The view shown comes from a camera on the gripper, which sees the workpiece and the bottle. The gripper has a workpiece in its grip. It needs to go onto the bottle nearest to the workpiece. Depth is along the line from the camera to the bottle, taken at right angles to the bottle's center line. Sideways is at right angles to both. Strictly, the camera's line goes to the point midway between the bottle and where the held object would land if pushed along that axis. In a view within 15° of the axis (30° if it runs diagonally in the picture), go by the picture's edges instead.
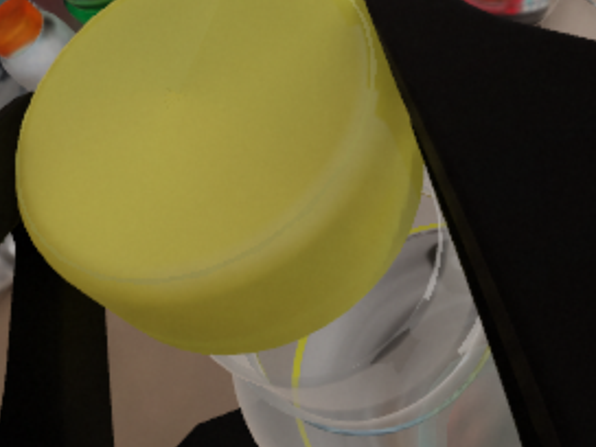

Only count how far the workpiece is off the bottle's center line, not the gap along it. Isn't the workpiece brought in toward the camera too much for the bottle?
No
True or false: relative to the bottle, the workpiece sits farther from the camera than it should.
True
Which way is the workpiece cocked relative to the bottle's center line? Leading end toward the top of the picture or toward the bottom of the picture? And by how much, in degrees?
6 degrees down
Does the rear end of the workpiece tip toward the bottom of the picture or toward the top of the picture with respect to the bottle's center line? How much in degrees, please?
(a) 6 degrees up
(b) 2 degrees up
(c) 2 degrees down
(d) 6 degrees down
a
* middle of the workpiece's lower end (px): [247, 184]
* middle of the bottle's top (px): [304, 245]
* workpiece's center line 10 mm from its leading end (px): [212, 139]
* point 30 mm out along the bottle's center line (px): [184, 136]
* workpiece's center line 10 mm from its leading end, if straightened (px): [205, 145]
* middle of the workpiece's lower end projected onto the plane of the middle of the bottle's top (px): [288, 222]
